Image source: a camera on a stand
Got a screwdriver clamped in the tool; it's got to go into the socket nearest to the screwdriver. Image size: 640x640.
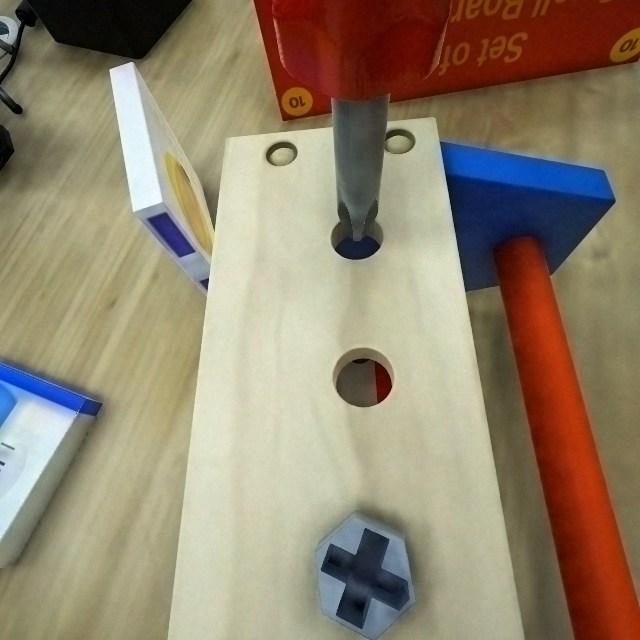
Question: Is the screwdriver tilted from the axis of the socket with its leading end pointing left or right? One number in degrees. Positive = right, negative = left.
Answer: -2.4

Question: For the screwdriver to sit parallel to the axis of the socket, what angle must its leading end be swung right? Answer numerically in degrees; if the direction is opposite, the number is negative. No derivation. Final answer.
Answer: 2.4

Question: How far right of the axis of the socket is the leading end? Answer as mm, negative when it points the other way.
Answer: 0

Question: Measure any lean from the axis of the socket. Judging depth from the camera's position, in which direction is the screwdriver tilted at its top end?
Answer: Toward the camera's position

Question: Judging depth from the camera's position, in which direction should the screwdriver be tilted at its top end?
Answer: Away from the camera's position

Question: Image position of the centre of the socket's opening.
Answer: (356, 236)

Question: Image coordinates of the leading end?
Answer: (357, 235)

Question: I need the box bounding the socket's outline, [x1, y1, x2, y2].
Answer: [331, 215, 382, 259]

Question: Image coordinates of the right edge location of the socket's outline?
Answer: (383, 234)

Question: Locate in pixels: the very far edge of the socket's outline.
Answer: (355, 215)

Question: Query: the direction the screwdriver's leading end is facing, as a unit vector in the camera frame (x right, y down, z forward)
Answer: [0.08, 0.36, 0.93]

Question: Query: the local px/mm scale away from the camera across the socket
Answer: 3.0

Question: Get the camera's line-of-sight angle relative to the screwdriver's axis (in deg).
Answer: 33.1

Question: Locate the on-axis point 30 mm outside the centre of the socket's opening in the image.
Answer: (352, 155)

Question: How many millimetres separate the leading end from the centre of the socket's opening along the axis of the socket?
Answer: 1 mm

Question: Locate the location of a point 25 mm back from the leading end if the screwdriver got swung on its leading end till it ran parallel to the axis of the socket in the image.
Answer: (353, 169)

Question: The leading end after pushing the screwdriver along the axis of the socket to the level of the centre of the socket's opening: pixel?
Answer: (357, 237)
